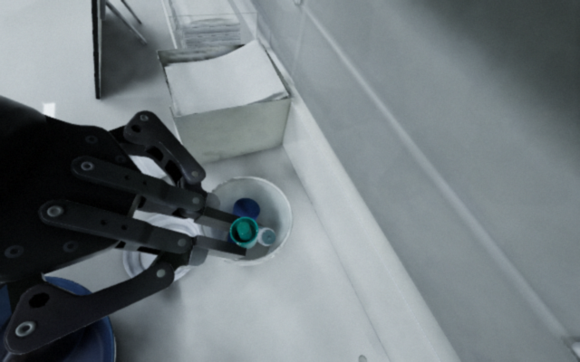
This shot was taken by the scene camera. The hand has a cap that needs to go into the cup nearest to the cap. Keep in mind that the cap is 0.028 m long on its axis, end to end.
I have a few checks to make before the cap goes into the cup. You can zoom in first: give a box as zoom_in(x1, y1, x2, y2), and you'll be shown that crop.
zoom_in(140, 72, 430, 362)
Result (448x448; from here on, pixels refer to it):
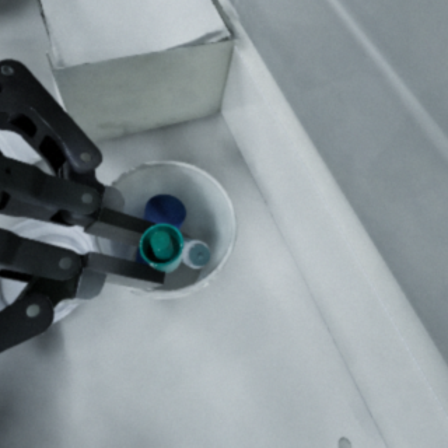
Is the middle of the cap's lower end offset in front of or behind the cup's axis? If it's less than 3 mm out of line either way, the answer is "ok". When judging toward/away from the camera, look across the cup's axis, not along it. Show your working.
Bottom at [166, 257], cup at [166, 221]
Gap along the axis ≈ 35.1 mm
Pushed straight in, it lands at [166, 272]
Its miss has a component of 50.9 px toward the viewer
Scale that way ≈ 1.62 px/mm
Offset = 50.9 / 1.62 = 31.4 mm
Answer: In front
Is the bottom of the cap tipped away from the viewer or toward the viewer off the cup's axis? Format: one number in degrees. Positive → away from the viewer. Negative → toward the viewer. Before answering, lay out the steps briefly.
Bottom at [166, 257]
20 mm back along its center line: [162, 245]
If it were straight, that would be at [166, 246]
The difference has a component of 0.6 px away from the viewer
At about 2.21 px/mm, that's 0.6 / 2.21 = 0.3 mm
Its top leans asin(0.3 / 20) = 1° that way, so its bottom points toward the viewer
Answer: -1
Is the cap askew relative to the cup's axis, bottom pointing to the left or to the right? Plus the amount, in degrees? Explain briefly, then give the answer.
Bottom at [166, 257]
20 mm back along its center line: [162, 245]
If it were straight, that would be at [166, 246]
The difference has a component of 3.7 px to the left
At about 2.29 px/mm, that's 3.7 / 2.29 = 1.6 mm
Its top leans asin(1.6 / 20) = 5° that way, so its bottom points to the right
Answer: Right, 5 deg
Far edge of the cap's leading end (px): [166, 242]
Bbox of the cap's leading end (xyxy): [150, 242, 181, 273]
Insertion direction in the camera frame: [-0.16, 0.48, 0.86]
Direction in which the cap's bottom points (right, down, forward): [-0.08, 0.49, 0.87]
